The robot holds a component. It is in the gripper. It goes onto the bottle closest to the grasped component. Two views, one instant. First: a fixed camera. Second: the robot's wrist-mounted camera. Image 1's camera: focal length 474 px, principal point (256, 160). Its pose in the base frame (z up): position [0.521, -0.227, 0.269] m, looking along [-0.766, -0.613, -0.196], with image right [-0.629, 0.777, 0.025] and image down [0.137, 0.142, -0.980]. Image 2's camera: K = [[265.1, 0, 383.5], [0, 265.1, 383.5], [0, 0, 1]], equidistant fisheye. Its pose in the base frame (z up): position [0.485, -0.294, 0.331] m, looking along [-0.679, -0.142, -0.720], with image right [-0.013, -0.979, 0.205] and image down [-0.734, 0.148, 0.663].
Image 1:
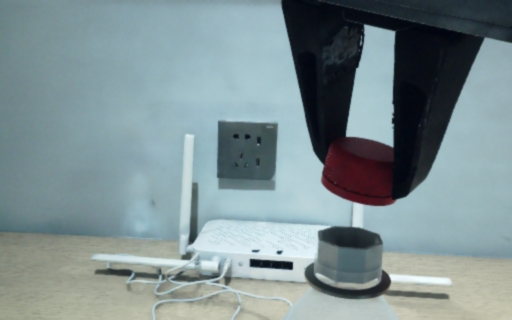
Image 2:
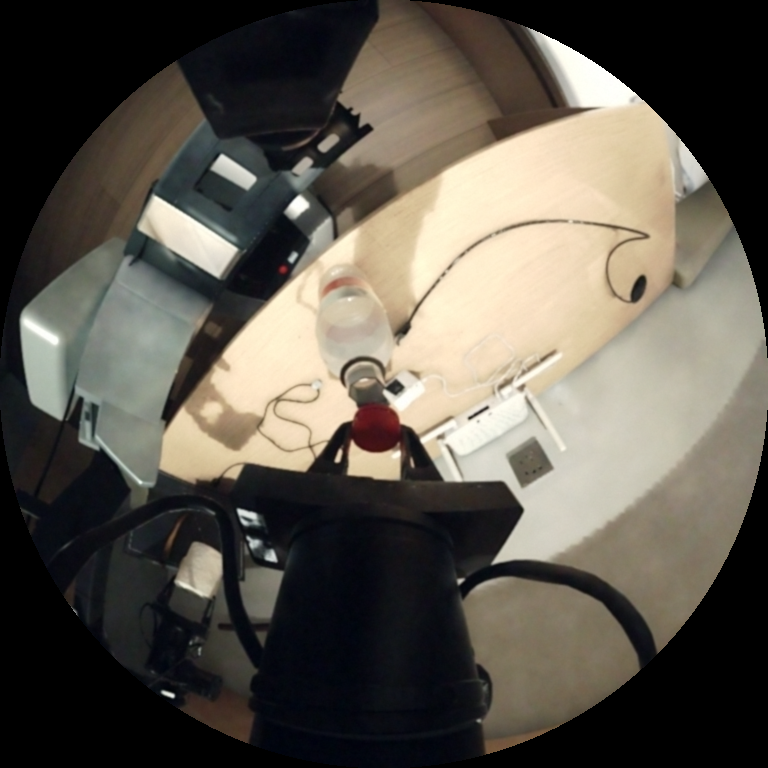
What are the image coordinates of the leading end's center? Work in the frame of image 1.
(358, 187)
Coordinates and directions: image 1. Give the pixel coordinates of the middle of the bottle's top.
(349, 236)
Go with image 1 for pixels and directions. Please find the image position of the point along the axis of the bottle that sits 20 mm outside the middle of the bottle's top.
(353, 186)
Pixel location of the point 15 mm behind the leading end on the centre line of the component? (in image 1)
(368, 153)
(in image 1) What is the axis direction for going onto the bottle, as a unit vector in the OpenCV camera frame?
[-0.02, 0.98, 0.20]
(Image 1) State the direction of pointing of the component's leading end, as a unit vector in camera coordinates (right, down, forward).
[-0.17, 0.92, 0.35]
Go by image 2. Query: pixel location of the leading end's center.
(376, 420)
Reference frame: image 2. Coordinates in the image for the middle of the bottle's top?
(366, 391)
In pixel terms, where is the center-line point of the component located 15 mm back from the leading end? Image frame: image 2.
(375, 438)
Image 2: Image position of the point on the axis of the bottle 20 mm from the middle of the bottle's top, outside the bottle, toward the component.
(371, 413)
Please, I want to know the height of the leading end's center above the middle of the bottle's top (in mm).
16.6 mm
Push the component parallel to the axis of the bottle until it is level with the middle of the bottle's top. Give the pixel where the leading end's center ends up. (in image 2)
(372, 402)
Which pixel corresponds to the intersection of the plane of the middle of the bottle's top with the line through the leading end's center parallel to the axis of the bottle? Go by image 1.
(355, 227)
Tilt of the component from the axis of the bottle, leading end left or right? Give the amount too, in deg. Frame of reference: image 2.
Right, 12 degrees
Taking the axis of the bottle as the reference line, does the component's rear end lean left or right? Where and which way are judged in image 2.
Left
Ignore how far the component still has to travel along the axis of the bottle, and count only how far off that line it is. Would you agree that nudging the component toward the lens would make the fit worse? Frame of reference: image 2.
No
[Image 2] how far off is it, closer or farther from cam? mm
farther, 11.8 mm
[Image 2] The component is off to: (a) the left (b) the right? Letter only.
b
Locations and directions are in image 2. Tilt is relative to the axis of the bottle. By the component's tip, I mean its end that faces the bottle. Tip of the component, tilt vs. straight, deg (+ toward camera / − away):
-4°
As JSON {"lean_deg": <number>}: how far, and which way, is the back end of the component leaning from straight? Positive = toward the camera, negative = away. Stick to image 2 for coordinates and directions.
{"lean_deg": 4}
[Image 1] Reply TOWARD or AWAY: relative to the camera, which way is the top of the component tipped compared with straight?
TOWARD
